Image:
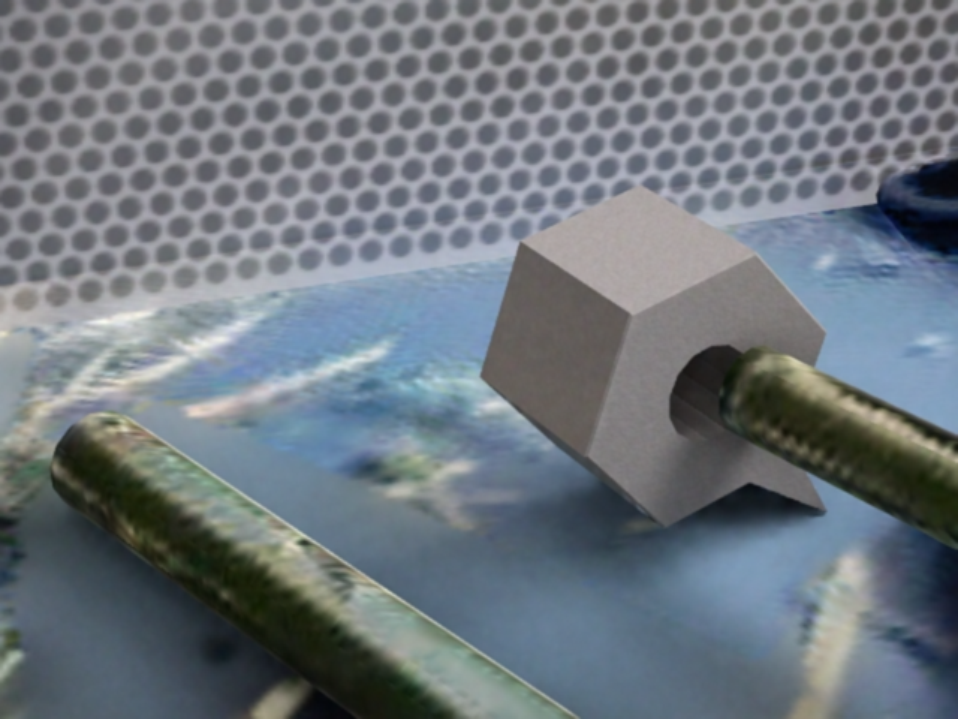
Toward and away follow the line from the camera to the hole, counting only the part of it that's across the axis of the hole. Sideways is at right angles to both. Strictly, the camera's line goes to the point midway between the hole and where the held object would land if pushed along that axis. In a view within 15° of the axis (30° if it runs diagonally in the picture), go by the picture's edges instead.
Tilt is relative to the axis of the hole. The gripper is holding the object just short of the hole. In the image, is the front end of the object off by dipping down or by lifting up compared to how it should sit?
down
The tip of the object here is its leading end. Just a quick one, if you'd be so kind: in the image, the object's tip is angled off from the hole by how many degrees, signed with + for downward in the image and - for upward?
+5°
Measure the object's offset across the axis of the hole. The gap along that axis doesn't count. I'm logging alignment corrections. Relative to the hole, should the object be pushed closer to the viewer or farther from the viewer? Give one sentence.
It should be pushed closer to the viewer.
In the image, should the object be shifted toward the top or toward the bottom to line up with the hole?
Toward the bottom
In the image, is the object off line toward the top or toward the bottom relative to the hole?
Toward the top
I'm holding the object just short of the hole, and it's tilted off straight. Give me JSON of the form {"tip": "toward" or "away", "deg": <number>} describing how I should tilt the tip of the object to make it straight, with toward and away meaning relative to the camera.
{"tip": "away", "deg": 3}
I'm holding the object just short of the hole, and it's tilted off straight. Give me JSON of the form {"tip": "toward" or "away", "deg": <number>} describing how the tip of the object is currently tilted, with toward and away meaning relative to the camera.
{"tip": "toward", "deg": 3}
